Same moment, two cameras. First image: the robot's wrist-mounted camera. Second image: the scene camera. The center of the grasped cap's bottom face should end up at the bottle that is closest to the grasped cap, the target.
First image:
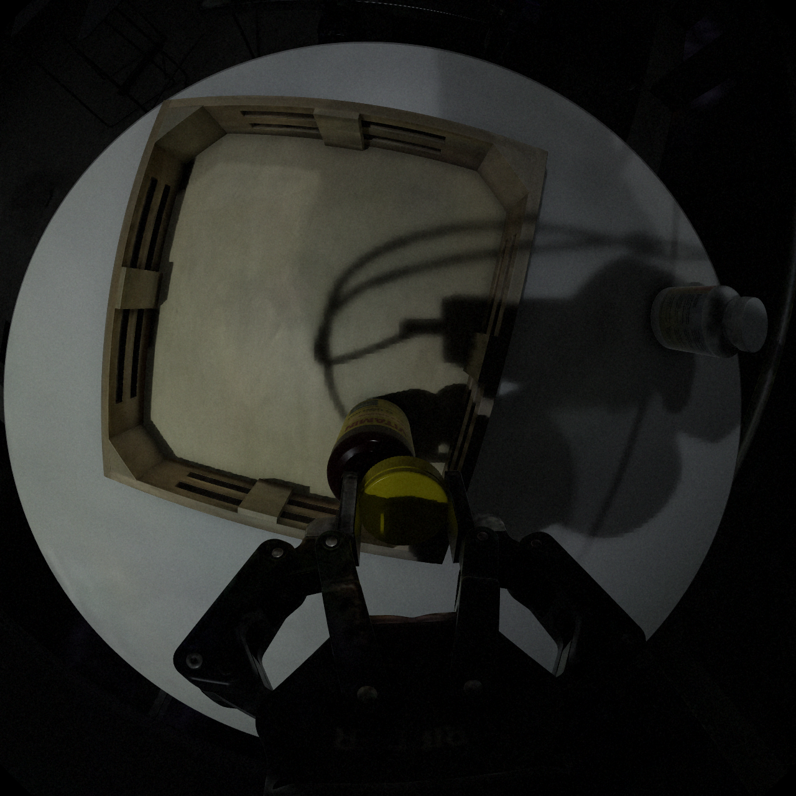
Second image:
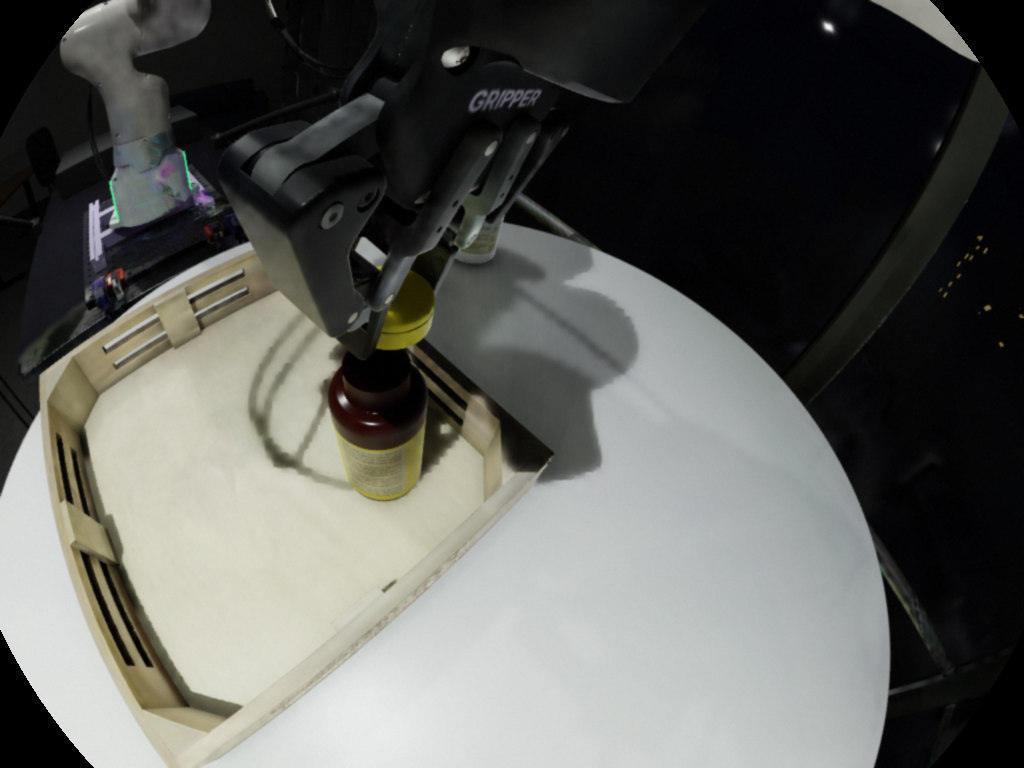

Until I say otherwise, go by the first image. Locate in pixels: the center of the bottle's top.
(370, 492)
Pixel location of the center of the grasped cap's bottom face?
(402, 494)
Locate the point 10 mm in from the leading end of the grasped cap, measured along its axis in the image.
(403, 506)
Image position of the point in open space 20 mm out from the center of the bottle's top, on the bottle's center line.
(368, 511)
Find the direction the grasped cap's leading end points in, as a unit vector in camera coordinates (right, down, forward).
[-0.02, -0.29, 0.96]
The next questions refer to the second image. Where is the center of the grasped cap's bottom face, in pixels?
(388, 316)
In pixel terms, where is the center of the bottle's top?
(376, 364)
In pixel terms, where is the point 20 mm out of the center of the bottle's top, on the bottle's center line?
(375, 332)
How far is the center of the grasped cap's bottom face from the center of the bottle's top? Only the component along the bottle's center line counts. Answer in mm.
15 mm
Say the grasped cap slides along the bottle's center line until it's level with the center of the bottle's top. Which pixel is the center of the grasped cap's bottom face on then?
(388, 338)
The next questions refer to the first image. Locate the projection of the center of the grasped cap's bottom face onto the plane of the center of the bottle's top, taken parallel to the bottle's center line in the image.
(401, 481)
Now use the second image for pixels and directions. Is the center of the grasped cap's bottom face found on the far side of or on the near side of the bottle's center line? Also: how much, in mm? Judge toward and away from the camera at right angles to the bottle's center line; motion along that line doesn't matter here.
16 mm to the far side
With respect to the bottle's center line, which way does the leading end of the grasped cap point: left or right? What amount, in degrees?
4° left
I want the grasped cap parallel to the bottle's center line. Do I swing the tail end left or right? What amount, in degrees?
4° left
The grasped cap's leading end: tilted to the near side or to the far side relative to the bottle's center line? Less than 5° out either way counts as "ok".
ok
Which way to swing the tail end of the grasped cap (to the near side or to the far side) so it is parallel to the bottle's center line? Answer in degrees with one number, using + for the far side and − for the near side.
3
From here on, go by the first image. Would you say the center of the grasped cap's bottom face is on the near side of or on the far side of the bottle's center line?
near side
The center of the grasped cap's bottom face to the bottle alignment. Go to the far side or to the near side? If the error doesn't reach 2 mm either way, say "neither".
far side
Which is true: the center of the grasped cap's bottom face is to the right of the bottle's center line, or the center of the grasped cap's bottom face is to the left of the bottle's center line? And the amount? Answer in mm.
16 mm right
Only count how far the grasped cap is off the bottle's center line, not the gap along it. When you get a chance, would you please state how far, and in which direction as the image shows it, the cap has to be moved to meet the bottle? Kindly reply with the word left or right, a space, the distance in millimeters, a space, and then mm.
left 16 mm
